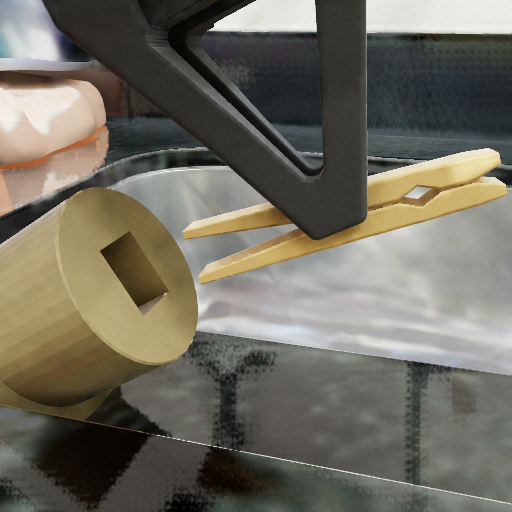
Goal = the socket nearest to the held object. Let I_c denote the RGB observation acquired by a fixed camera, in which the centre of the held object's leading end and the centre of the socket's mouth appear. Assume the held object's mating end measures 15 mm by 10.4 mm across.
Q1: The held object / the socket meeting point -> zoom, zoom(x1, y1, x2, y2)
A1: zoom(40, 80, 330, 370)
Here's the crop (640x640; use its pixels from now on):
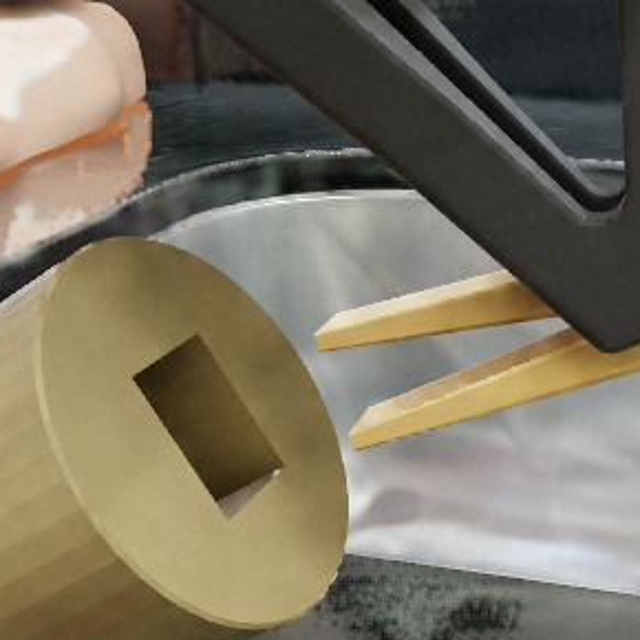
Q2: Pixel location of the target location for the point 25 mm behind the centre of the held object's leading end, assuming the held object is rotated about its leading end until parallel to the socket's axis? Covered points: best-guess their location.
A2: (512, 290)
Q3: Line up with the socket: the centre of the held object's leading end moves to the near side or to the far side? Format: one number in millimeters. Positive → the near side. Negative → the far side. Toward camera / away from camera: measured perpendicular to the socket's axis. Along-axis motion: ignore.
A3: 2.4
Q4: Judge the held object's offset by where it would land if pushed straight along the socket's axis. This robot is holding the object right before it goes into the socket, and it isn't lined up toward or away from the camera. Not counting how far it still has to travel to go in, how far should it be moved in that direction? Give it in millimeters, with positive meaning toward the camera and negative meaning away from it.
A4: +2.4 mm
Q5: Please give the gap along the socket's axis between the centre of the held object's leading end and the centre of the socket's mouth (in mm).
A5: 18.6 mm
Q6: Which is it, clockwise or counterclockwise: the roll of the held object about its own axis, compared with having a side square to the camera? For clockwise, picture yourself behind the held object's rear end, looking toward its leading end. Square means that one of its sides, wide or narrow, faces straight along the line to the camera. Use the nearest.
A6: counterclockwise
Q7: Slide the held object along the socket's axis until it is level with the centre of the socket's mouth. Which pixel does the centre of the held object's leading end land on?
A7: (235, 441)
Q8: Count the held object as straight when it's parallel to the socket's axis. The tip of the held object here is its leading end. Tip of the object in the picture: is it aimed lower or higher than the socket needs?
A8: higher
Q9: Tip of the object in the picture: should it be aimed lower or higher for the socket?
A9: lower
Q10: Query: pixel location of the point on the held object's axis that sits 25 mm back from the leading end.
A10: (540, 328)
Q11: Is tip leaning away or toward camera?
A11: toward
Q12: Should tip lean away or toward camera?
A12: away
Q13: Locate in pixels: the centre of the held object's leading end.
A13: (345, 381)
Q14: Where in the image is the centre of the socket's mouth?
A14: (212, 424)
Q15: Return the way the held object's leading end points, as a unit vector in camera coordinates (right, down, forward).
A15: [-0.94, 0.24, 0.23]
